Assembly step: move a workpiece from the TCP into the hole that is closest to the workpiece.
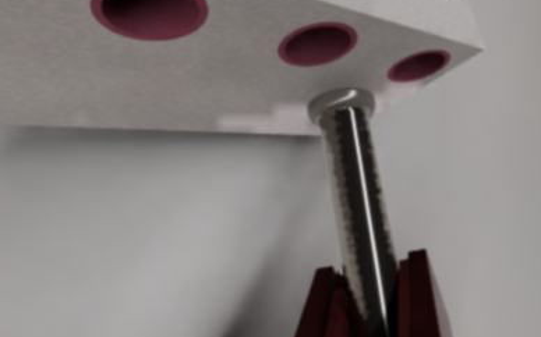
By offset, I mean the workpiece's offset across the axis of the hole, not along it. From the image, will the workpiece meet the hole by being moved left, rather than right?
Yes
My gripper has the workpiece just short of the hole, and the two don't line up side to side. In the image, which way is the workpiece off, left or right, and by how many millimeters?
Right, 2.1 mm
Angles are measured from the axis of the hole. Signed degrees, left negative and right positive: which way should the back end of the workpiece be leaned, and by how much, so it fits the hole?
+3.2°
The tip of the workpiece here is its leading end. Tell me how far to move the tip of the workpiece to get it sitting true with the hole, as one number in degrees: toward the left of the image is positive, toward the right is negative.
3.2°
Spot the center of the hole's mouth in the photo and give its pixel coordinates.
(318, 46)
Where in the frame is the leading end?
(340, 101)
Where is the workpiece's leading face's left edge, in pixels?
(306, 107)
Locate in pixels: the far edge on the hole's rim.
(322, 61)
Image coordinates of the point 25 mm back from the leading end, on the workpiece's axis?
(358, 202)
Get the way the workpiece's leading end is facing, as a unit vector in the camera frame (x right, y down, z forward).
[-0.17, -0.94, 0.31]
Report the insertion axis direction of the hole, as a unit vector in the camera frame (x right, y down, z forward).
[-0.22, -0.93, 0.30]
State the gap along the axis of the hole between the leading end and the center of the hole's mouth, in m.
0.0162
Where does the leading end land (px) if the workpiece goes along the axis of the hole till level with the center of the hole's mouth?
(326, 43)
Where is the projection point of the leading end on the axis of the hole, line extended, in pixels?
(331, 103)
